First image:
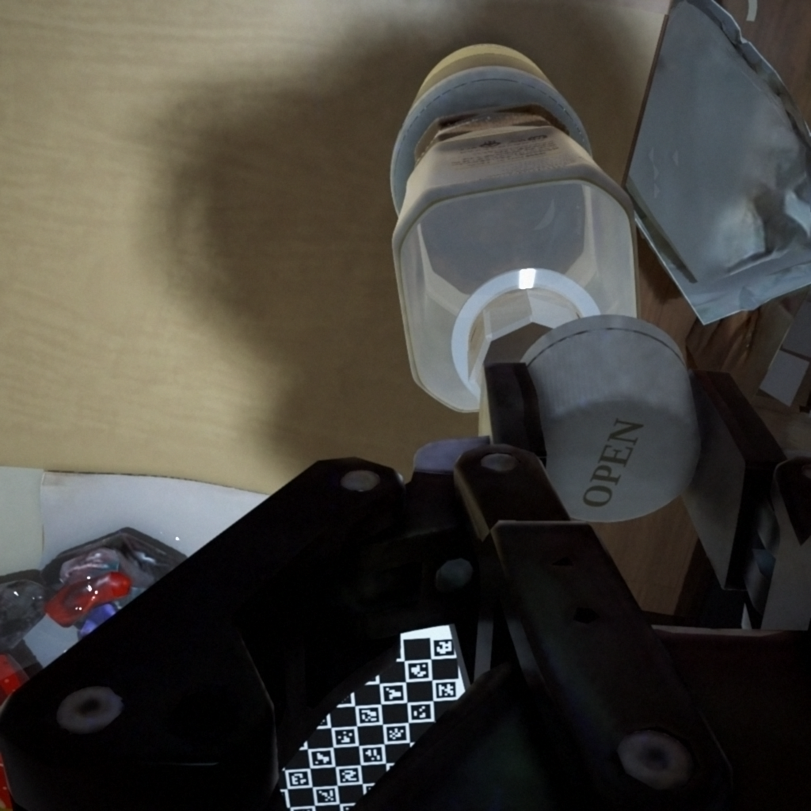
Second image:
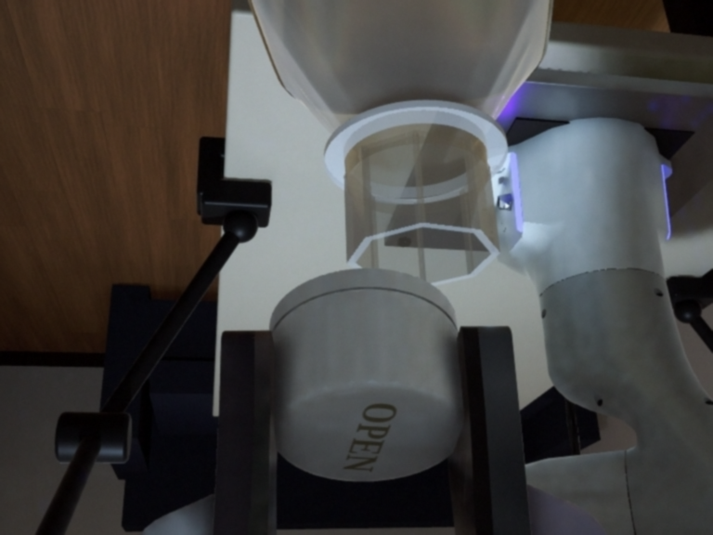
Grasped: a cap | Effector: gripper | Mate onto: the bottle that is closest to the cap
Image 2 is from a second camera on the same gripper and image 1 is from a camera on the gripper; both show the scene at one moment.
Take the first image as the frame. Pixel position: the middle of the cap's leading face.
[598, 383]
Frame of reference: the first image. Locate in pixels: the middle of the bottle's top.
[535, 377]
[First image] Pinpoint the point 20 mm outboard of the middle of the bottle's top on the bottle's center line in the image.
[544, 419]
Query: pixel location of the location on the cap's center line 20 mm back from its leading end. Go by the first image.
[611, 459]
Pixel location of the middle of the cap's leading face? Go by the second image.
[362, 328]
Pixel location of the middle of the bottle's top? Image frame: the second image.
[422, 258]
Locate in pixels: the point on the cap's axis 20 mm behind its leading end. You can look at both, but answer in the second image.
[368, 433]
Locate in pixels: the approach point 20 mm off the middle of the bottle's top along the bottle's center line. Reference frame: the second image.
[431, 371]
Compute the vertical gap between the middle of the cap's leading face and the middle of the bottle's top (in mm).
11.1 mm
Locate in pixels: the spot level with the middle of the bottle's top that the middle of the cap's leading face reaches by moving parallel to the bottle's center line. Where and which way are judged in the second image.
[360, 268]
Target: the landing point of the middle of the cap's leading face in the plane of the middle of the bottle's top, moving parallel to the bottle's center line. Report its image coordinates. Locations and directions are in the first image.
[590, 362]
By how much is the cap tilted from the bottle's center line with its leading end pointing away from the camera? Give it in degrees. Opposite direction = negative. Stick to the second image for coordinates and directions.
17
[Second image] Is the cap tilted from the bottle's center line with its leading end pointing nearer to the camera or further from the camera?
Further
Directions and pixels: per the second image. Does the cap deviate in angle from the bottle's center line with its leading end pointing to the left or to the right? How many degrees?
Left, 1°
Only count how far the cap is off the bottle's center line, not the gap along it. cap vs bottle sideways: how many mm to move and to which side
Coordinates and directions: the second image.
10.7 mm, right
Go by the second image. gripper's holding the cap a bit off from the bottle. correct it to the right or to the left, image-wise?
to the right
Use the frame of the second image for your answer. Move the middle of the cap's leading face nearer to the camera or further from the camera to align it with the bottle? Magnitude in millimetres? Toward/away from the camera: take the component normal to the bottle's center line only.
Nearer, 2.6 mm
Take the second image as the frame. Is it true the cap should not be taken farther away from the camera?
Yes
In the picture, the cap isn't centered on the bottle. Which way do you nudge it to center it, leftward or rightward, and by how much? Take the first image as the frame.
Leftward, 11.0 mm
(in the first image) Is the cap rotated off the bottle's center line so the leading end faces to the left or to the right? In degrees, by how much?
Right, 5°
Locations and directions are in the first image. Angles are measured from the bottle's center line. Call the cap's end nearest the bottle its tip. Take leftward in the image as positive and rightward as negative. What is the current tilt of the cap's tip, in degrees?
-5°
